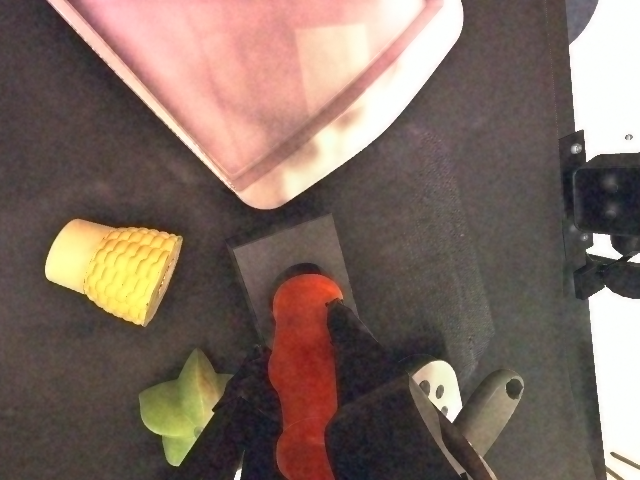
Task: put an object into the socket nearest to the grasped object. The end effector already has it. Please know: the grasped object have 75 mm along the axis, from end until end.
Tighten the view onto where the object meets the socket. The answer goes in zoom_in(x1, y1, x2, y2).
zoom_in(230, 180, 530, 480)
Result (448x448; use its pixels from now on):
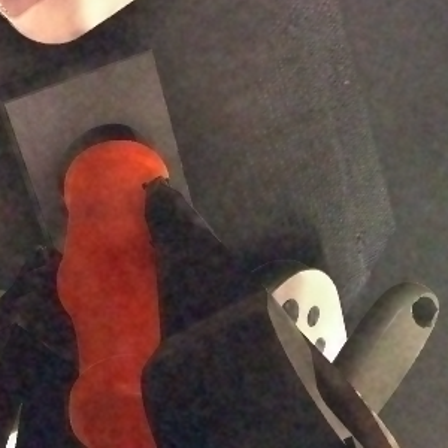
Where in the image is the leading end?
(117, 179)
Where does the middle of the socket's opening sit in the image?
(107, 172)
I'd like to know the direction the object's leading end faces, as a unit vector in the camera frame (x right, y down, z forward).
[-0.05, -0.45, 0.89]
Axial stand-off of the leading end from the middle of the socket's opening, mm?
9.1 mm
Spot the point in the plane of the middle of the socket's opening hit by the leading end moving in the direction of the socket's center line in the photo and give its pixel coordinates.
(107, 170)
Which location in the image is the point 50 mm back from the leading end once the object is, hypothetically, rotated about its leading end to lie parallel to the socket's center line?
(196, 256)
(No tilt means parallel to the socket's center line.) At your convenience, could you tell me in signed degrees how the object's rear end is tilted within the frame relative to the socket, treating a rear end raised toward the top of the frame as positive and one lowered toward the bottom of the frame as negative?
-15.1°
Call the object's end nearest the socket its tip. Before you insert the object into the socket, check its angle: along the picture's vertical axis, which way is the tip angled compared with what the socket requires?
Up
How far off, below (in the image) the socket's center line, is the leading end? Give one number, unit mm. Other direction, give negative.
-0.7
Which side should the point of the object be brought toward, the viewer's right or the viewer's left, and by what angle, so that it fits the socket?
The viewer's left, 17.7°
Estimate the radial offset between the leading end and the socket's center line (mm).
0.7 mm
